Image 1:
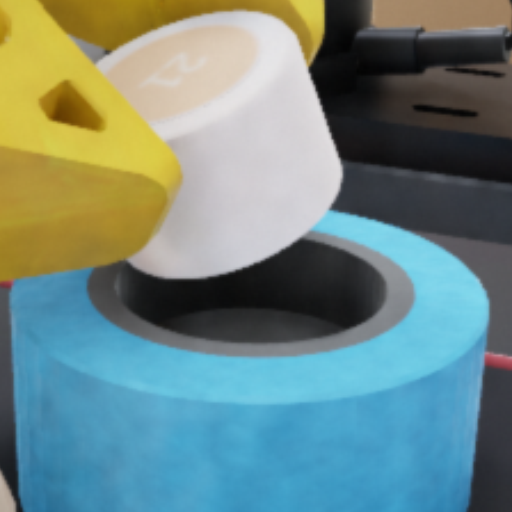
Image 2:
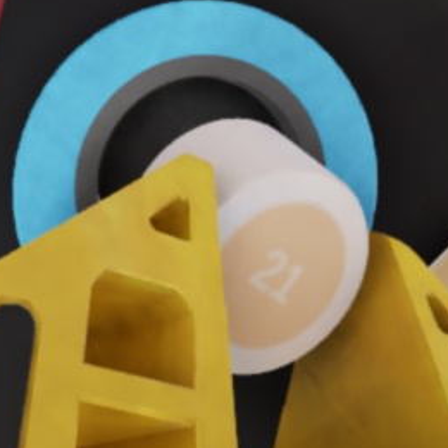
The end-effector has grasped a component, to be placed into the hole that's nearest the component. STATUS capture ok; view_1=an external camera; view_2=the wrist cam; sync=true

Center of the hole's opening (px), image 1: (252, 282)
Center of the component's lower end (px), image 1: (230, 203)
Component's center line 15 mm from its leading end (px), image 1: (186, 100)
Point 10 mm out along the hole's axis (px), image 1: (254, 207)
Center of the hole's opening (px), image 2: (204, 181)
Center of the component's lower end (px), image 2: (219, 209)
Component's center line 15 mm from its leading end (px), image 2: (265, 260)
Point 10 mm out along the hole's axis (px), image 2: (213, 188)
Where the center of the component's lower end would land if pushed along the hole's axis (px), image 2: (209, 199)
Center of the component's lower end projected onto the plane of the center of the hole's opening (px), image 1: (228, 283)

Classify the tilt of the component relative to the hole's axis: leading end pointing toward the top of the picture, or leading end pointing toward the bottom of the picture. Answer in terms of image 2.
Up

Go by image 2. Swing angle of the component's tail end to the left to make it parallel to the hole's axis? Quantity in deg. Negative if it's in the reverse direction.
16

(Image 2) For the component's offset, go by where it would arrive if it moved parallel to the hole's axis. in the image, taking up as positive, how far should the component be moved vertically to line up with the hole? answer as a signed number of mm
+2.9 mm

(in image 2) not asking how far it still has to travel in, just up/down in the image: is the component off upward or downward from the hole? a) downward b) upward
a

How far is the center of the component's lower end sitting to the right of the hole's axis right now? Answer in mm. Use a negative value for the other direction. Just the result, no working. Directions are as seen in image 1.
-3.0

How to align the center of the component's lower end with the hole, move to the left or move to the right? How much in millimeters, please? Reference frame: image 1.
Right, 3.0 mm
